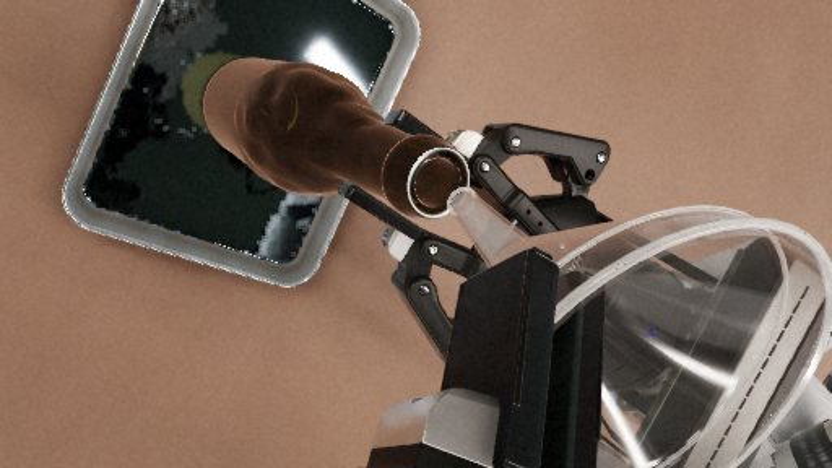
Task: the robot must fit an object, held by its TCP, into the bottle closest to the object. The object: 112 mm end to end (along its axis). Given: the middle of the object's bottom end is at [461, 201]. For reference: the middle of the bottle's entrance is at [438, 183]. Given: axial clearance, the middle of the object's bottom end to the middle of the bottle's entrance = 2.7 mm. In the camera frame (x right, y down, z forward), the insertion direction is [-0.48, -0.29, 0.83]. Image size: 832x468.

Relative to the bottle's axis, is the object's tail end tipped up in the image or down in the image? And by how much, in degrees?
14° down
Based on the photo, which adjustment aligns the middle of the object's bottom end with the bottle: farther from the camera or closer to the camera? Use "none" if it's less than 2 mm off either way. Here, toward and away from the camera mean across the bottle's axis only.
closer
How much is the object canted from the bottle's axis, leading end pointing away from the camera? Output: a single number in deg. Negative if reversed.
3
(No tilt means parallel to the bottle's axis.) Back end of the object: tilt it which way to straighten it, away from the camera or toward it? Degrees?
Away from the camera, 3°
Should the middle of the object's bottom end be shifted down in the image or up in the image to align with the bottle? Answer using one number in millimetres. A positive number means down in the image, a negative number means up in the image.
-3
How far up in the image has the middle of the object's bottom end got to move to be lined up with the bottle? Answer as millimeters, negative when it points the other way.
3
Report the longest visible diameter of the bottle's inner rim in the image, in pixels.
53
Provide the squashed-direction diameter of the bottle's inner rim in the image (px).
44
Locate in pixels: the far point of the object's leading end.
[473, 206]
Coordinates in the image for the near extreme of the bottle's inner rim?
[418, 174]
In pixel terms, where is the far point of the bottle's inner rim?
[458, 192]
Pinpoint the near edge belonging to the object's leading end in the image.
[448, 195]
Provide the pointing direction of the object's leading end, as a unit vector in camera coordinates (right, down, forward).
[-0.34, -0.48, 0.81]
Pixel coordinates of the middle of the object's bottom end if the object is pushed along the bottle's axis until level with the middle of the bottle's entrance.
[457, 199]
